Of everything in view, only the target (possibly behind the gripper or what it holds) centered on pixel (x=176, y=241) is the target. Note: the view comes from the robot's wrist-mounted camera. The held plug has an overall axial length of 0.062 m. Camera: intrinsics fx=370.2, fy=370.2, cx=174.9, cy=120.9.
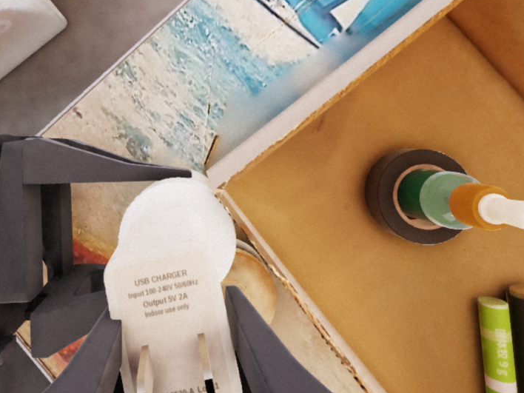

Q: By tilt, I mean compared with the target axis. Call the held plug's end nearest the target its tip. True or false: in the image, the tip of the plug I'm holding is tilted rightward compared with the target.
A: False
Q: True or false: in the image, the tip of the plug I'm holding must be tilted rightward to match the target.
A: True
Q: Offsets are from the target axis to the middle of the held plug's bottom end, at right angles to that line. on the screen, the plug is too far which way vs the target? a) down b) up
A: a
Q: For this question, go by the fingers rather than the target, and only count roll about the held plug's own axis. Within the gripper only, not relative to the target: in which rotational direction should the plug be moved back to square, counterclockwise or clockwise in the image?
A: Clockwise
